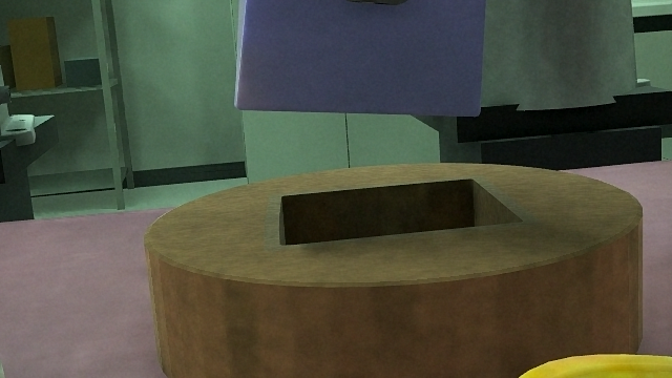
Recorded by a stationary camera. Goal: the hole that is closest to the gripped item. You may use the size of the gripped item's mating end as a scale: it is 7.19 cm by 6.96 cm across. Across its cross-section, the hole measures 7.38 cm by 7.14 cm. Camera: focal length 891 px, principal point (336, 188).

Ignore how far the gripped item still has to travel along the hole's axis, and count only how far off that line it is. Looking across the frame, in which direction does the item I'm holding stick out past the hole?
To the left.

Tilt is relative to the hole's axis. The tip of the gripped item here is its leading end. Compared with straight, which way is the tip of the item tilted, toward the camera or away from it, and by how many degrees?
Toward the camera, 6°

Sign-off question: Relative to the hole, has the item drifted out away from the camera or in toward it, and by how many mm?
In toward the camera, 3.1 mm

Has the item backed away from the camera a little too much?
No

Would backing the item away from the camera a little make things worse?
No

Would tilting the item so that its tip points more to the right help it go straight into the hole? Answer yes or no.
yes
